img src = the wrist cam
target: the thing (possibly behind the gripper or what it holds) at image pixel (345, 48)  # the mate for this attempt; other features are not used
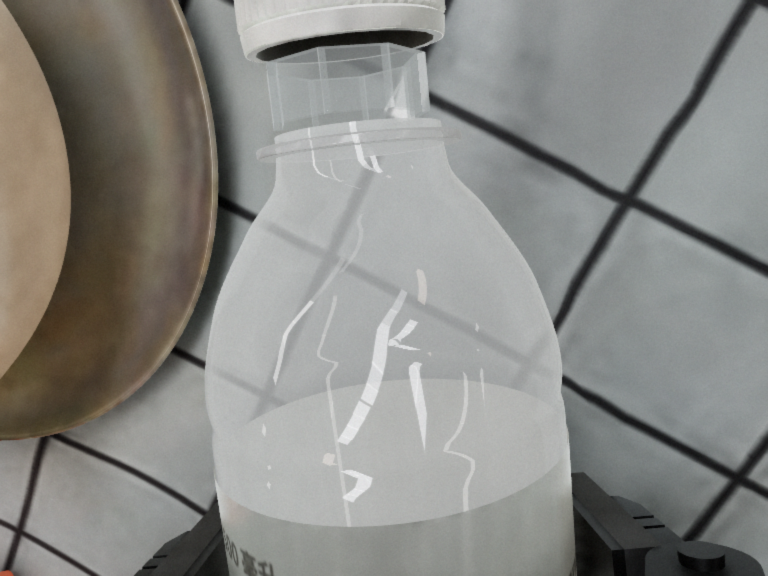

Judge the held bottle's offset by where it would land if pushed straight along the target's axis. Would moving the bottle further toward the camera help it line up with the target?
Yes
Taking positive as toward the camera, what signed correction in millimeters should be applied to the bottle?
+2 mm
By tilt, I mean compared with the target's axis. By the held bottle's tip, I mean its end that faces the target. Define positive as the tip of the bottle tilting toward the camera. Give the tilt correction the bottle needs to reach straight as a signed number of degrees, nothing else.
5
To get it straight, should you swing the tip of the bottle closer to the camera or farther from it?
closer
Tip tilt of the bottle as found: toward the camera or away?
As found, the tip is tilted 5° away from the camera.
